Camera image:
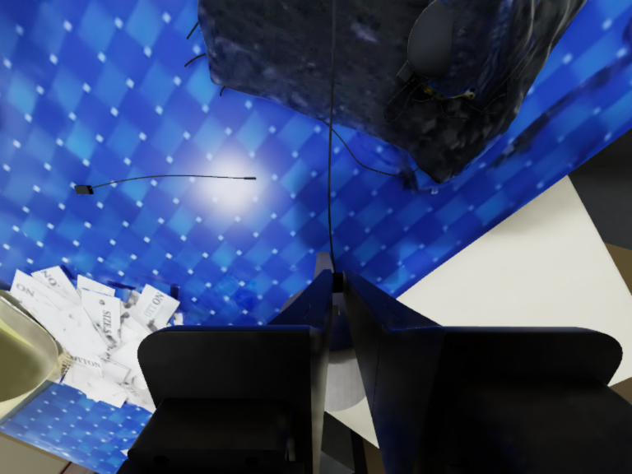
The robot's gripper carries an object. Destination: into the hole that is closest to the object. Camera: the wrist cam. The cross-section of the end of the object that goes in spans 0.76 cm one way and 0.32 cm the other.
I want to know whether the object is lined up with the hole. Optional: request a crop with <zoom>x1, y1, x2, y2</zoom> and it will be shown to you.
<zoom>270, 220, 390, 340</zoom>
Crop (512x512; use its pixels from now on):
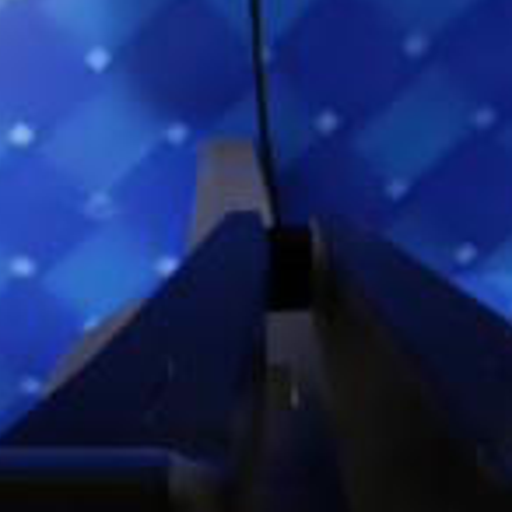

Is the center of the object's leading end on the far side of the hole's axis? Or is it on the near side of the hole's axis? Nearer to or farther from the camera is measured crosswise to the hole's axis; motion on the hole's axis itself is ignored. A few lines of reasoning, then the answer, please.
Leading end at [284, 304], hole at [244, 388]
Gap along the axis ≈ 10.8 mm
Pushed straight in, it lands at [287, 375]
Its miss has a component of 11.0 px to the far side
Scale that way ≈ 5.31 px/mm
Offset = 11.0 / 5.31 = 2.1 mm
Final answer: far side

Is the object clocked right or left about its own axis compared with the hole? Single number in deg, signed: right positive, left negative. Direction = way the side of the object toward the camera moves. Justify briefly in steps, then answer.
Across its leading end, its midline runs from [256, 305] to [312, 303]
Matched to the hole, that would run from [256, 304] to [312, 304]
So it's rolled about 2° right
Final answer: 2

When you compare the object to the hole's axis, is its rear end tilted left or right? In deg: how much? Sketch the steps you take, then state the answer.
Leading end at [284, 304]
30 mm back along its center line: [293, 94]
If it were straight, that would be at [275, 77]
The difference has a component of 15.5 px right
At about 9.15 px/mm, that's 15.5 / 9.15 = 1.7 mm
Its rear end leans asin(1.7 / 30) = 3° that way, so its leading end points left
Final answer: 3 degrees right

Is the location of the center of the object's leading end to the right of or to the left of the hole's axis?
right

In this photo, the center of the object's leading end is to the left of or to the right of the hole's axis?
right

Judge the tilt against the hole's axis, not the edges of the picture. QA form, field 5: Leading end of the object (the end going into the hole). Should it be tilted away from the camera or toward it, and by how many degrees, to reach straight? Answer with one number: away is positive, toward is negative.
-8°

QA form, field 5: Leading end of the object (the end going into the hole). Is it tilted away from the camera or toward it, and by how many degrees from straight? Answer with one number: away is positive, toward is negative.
8°

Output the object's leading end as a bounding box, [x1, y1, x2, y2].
[255, 294, 314, 314]

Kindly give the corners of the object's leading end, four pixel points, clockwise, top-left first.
[255, 296], [310, 294], [314, 312], [257, 314]

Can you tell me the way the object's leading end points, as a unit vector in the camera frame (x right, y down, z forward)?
[0.02, 0.88, 0.48]

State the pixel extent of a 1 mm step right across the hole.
7.9
